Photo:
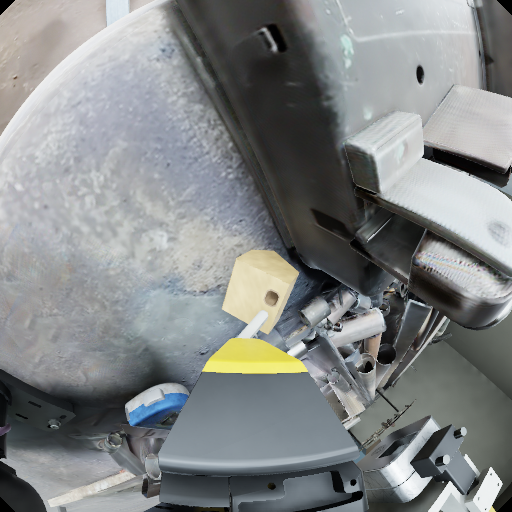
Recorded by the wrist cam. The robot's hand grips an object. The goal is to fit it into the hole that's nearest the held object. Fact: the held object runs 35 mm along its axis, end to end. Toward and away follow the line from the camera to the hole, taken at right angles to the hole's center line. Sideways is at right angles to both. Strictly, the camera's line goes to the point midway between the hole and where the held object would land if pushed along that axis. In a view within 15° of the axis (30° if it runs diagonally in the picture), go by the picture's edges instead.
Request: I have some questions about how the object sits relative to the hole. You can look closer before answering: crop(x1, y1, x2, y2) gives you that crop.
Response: crop(210, 260, 310, 360)
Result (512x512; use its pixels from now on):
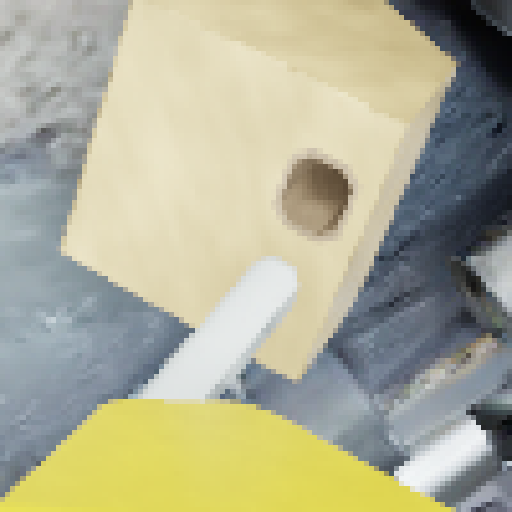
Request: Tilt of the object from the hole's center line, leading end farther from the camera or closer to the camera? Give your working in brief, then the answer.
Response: Leading end at (281, 275)
10 mm back along its center line: (232, 334)
If it were straight, that would be at (244, 319)
The difference has a component of 22.2 px farther from the camera
At about 7.59 px/mm, that's 22.2 / 7.59 = 2.9 mm
Its tail end leans asin(2.9 / 10) = 17° that way, so its leading end points closer to the camera
=> closer
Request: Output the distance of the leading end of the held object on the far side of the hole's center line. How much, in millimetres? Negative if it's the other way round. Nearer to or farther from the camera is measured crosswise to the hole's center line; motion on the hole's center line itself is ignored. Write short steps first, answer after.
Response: Leading end at (281, 275), hole at (315, 196)
Gap along the axis ≈ 25.0 mm
Pushed straight in, it lands at (357, 185)
Its miss has a component of 35.2 px closer to the camera
Scale that way ≈ 6.79 px/mm
Offset = 35.2 / 6.79 = 5.2 mm
=> -5.2
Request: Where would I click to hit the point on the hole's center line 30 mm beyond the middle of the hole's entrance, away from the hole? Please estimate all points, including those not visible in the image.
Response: (216, 306)
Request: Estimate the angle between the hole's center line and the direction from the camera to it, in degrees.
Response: 32
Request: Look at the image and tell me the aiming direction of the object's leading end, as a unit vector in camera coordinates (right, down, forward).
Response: [0.53, -0.46, 0.71]
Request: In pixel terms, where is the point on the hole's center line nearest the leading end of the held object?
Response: (235, 285)
